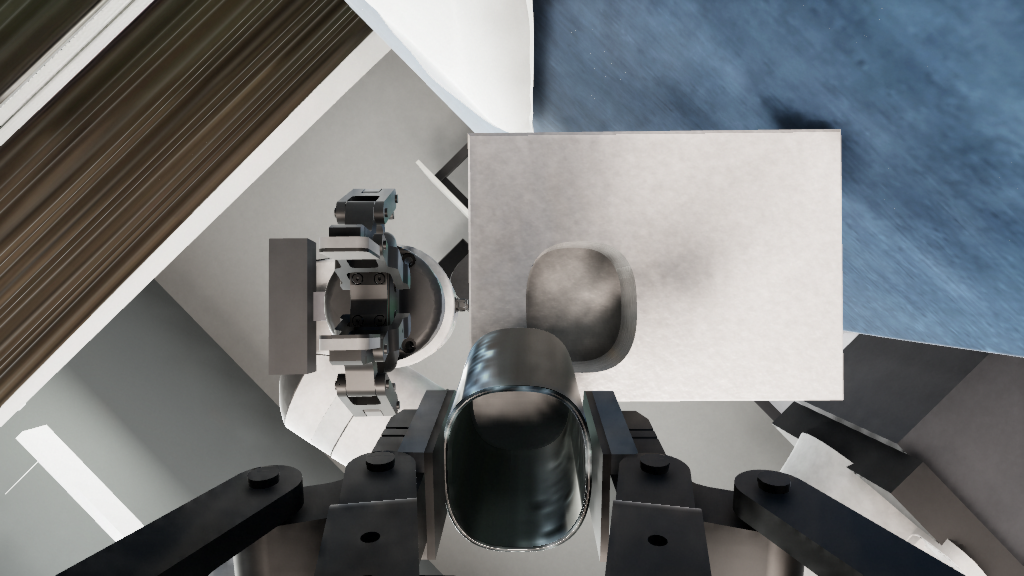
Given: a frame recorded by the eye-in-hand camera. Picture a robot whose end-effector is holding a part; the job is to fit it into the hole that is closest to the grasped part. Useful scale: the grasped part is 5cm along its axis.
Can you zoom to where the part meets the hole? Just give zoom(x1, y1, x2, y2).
zoom(170, 26, 720, 576)
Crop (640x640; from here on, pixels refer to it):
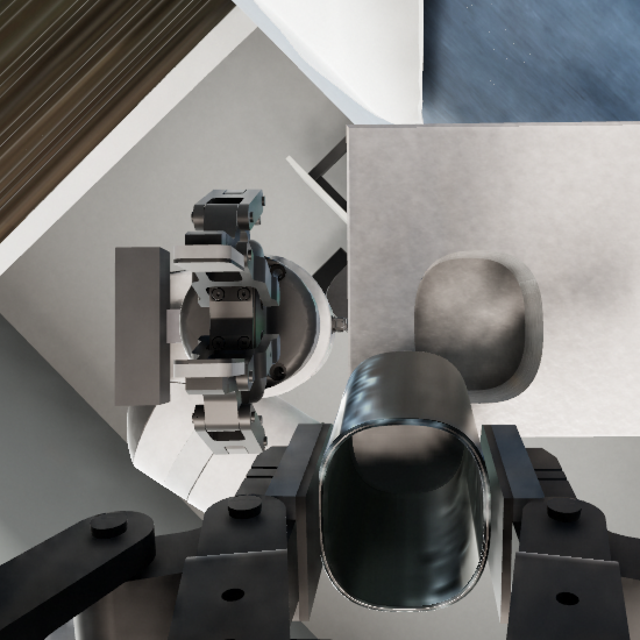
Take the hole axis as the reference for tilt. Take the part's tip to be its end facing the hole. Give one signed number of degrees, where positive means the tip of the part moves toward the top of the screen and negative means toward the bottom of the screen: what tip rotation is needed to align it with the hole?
-11
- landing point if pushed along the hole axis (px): (406, 419)
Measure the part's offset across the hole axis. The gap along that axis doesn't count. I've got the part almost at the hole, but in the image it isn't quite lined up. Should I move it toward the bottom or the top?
top
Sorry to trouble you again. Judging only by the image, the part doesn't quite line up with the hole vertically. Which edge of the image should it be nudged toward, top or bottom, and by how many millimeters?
Top, 23.5 mm
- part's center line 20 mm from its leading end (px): (405, 455)
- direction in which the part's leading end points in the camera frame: [0.02, -0.19, 0.98]
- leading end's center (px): (406, 423)
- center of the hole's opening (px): (478, 327)
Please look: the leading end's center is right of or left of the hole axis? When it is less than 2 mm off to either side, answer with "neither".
left
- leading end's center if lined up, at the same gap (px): (480, 327)
